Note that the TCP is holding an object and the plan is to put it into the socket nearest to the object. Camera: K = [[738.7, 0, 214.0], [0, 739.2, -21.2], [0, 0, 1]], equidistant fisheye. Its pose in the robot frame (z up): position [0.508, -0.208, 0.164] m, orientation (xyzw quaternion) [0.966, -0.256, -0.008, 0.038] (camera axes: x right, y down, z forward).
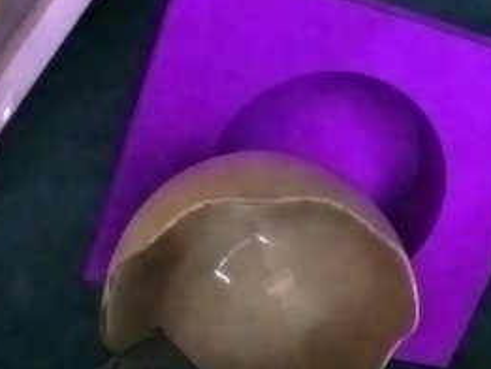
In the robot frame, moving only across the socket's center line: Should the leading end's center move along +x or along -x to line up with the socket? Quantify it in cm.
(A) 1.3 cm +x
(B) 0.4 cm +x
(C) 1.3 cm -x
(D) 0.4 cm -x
A
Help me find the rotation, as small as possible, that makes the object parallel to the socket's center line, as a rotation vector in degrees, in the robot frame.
[-11, 5, 0]
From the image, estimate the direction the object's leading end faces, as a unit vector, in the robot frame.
[0.09, 0.19, -0.98]
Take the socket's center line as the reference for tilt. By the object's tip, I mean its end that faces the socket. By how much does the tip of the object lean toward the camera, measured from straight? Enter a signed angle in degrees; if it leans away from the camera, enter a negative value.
12°
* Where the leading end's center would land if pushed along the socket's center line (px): (248, 200)
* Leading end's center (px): (249, 212)
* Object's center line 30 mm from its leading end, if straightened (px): (260, 294)
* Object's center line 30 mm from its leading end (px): (261, 330)
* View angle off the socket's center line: 23°
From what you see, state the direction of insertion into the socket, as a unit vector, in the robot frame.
[0.00, 0.00, -1.00]
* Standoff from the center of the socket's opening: 0.5 cm
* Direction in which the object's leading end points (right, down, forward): [-0.01, -0.29, 0.96]
